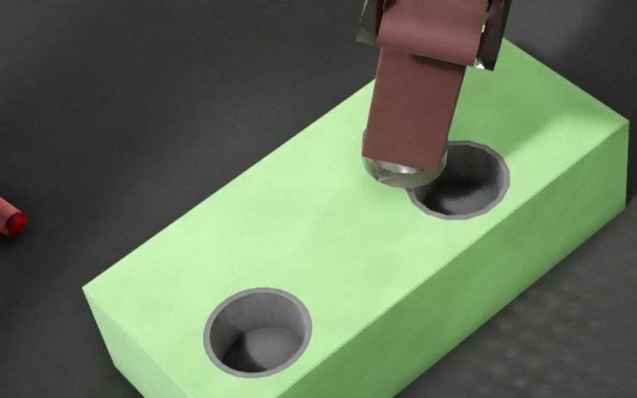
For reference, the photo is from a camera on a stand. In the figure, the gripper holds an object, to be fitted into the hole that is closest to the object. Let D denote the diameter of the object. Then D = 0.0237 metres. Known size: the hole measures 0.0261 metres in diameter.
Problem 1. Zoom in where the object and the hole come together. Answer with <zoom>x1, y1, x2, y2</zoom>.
<zoom>220, 0, 590, 370</zoom>
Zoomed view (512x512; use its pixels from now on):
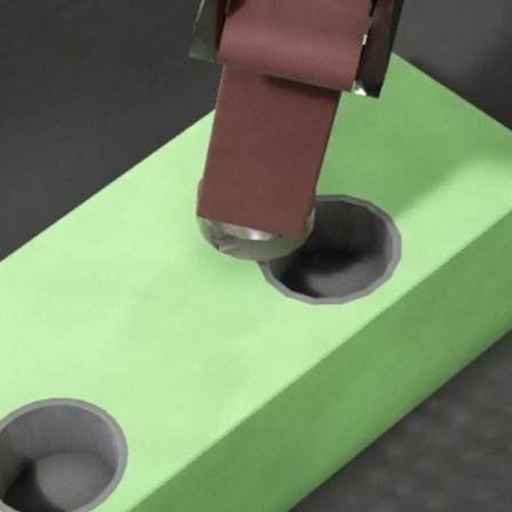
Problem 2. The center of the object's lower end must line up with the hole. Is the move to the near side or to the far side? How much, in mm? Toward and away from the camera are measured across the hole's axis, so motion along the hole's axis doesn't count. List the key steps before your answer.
Bottom at x=255, y=216, hole at x=328, y=248
Gap along the axis ≈ 10.8 mm
Pushed straight in, it lands at x=259, y=250
Its miss has a component of 5.1 px to the far side
Scale that way ≈ 3.68 px/mm
Offset = 5.1 / 3.68 = 1.4 mm
Answer: 1.4 mm to the near side
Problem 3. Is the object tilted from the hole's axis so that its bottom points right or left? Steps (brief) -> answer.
Bottom at x=255, y=216
10 mm back along its center line: x=257, y=182
If it were straight, that would be at x=250, y=182
The difference has a component of 6.4 px right
At about 5.05 px/mm, that's 6.4 / 5.05 = 1.3 mm
Its top leans asin(1.3 / 10) = 7° that way, so its bottom points left
Answer: Left
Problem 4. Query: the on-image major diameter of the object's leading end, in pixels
118
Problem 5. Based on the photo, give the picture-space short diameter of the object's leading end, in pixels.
87
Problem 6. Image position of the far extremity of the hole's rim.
x=322, y=200
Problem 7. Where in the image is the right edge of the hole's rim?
x=393, y=241
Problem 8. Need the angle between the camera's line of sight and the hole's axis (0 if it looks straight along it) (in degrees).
41
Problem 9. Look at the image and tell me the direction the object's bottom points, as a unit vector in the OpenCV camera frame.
[0.00, 0.65, 0.76]
